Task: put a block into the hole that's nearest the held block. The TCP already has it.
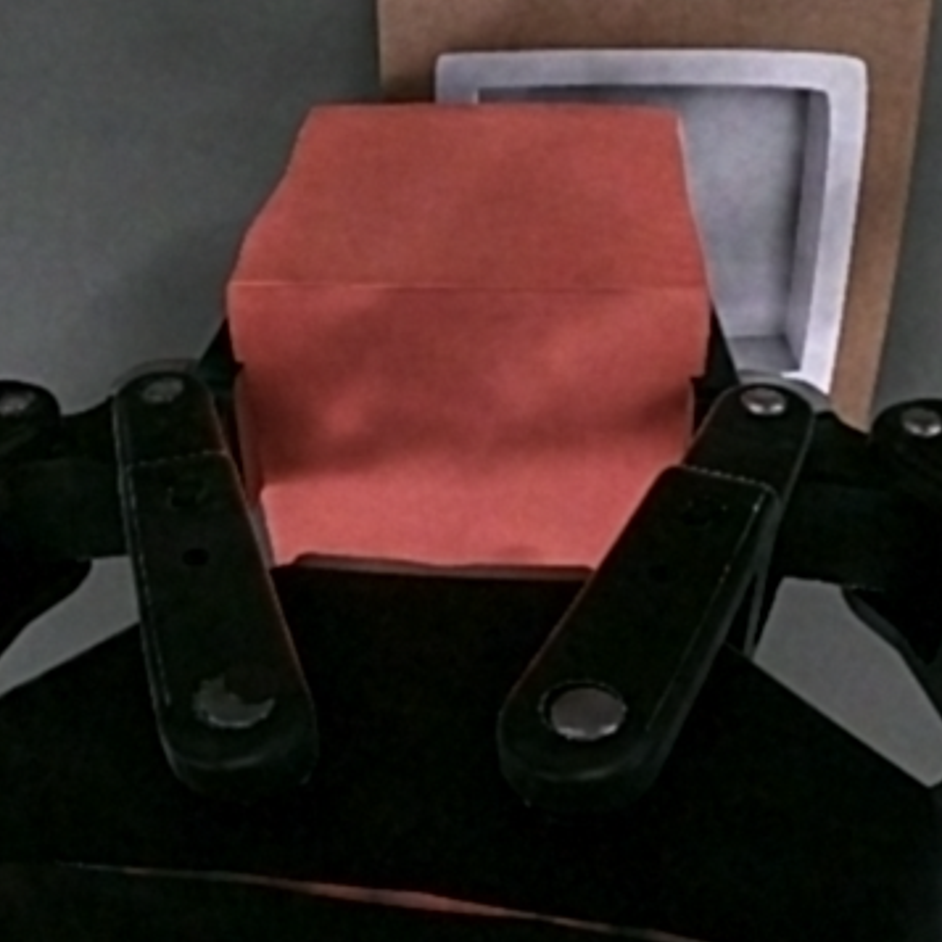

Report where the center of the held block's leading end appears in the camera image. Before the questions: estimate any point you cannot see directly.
(498, 258)
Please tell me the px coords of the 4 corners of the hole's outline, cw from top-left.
(470, 83), (837, 84), (801, 373), (476, 379)
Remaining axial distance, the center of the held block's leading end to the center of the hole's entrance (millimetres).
5.8 mm
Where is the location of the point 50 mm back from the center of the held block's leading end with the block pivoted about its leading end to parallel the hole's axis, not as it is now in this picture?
(490, 422)
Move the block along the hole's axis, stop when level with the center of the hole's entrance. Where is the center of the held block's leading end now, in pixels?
(498, 244)
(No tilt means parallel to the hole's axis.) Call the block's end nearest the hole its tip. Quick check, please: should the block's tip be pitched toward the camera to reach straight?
No
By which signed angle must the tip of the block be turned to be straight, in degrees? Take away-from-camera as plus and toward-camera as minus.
+2°
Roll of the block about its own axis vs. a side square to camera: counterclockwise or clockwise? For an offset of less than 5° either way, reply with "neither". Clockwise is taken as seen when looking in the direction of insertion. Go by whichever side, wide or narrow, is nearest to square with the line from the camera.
neither
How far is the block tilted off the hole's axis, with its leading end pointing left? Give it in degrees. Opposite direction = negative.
-1
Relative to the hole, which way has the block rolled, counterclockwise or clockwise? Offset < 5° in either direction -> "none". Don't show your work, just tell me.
none
